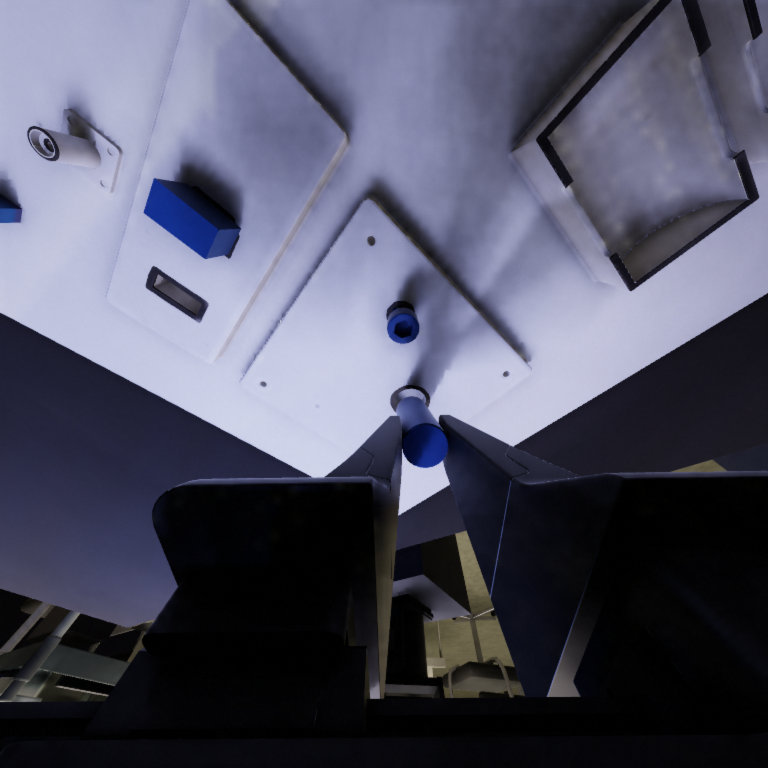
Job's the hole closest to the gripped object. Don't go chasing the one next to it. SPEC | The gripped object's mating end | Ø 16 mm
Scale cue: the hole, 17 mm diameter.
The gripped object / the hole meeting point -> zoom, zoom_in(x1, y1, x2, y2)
zoom_in(310, 340, 520, 550)
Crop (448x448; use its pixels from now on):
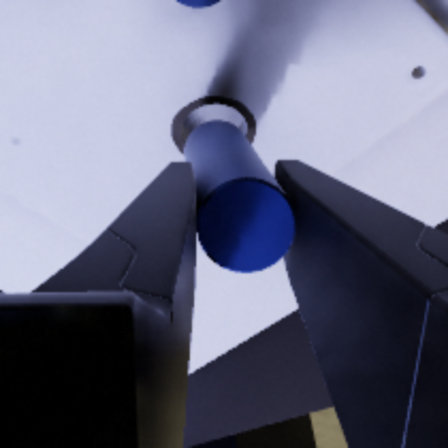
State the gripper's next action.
Tilt the gripped object's back end 3.8° left and 24.5° away from the camera, pivoting on its leading end. Then push it straight in.
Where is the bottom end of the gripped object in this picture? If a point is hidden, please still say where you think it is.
[216, 151]
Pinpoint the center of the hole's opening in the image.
[214, 131]
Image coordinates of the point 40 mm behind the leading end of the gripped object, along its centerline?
[237, 206]
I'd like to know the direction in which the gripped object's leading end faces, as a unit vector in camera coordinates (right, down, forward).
[0.01, -0.14, 0.99]
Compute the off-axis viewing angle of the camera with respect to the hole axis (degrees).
36.7°
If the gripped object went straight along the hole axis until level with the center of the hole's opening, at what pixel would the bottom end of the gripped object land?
[214, 132]
